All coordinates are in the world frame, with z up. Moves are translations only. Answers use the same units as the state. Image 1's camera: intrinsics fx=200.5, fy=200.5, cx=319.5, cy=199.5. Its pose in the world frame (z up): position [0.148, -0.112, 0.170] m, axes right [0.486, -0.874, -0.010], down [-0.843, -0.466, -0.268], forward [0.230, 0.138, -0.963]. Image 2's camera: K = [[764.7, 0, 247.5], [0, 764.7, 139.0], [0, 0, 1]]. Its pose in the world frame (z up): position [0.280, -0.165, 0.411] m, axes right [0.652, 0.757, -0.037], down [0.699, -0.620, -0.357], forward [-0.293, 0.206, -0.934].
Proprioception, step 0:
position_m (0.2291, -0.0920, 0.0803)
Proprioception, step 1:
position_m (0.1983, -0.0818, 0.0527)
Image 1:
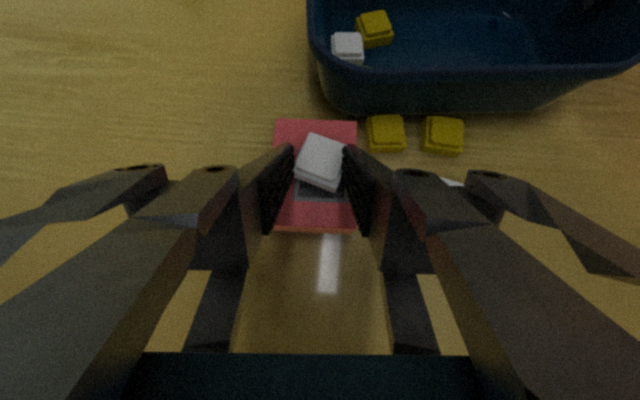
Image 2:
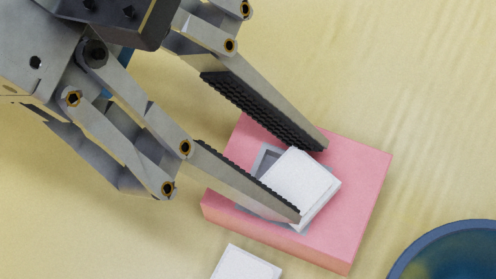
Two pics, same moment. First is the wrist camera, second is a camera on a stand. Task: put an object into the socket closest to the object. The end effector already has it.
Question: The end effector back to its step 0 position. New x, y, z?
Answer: (0.2291, -0.0920, 0.0803)
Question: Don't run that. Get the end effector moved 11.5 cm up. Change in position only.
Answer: (0.0000, 0.0000, 0.1150)
